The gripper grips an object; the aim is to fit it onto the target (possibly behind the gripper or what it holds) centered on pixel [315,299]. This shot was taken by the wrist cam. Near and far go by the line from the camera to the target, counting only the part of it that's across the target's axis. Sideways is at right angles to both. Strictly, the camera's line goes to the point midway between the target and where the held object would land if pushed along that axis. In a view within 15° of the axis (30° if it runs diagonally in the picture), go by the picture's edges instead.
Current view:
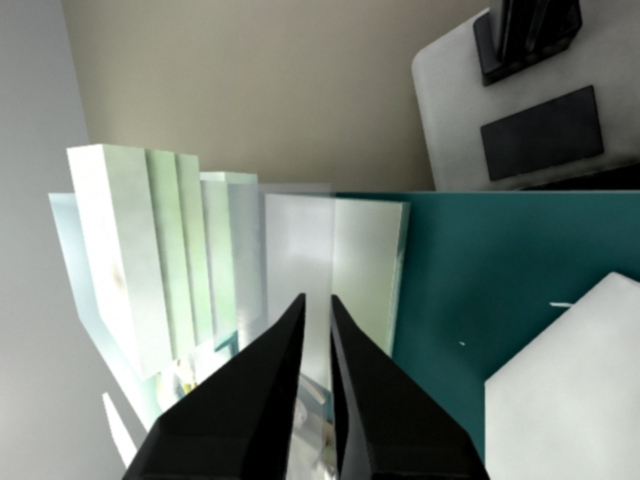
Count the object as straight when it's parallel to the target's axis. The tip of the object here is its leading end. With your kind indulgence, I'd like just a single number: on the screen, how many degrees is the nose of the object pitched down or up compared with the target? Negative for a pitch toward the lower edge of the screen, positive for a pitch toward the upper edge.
-13°
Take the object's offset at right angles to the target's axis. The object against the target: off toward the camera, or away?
toward the camera
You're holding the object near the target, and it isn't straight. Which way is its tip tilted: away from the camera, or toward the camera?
toward
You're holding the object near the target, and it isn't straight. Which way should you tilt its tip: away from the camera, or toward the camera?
away
